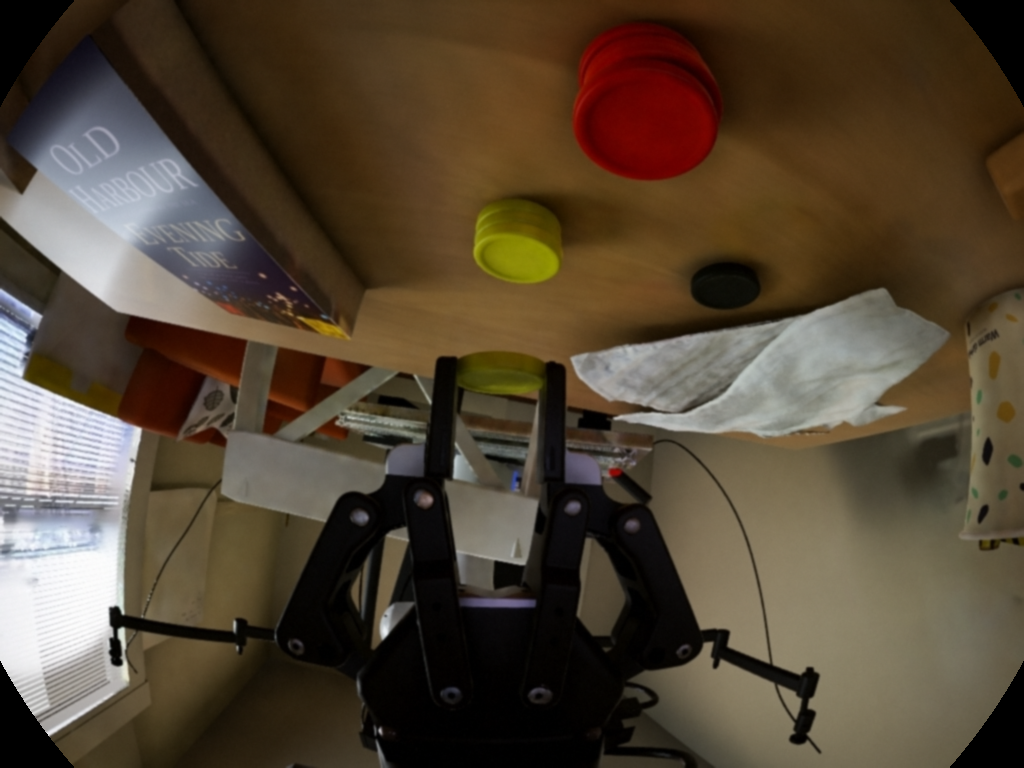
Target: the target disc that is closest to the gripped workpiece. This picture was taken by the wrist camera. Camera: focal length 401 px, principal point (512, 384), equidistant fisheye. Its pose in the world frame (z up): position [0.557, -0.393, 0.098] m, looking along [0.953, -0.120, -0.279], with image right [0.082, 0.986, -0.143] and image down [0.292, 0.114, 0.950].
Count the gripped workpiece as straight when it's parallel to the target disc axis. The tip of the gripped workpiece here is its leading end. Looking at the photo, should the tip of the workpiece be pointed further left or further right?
It should be pointed further right.

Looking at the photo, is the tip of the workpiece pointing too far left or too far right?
It's pointing too far left.

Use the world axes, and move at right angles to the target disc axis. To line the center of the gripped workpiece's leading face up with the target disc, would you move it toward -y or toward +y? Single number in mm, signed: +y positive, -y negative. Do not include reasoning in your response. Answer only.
0

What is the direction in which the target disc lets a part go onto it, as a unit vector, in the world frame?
[0.00, 0.00, -1.00]

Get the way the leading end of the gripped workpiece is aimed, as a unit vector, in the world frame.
[-0.02, -0.12, -0.99]

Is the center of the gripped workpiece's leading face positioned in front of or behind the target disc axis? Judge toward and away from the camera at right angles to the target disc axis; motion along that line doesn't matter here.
behind

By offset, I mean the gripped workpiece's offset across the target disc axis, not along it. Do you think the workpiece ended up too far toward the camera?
No
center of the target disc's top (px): (517, 261)
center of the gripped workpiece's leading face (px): (500, 366)
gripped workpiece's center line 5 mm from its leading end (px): (500, 381)
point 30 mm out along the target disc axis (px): (504, 337)
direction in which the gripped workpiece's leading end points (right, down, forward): [0.03, -0.96, 0.27]
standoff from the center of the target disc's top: 38 mm
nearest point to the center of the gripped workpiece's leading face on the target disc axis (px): (500, 360)
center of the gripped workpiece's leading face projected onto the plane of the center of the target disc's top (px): (516, 269)
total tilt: 7 degrees
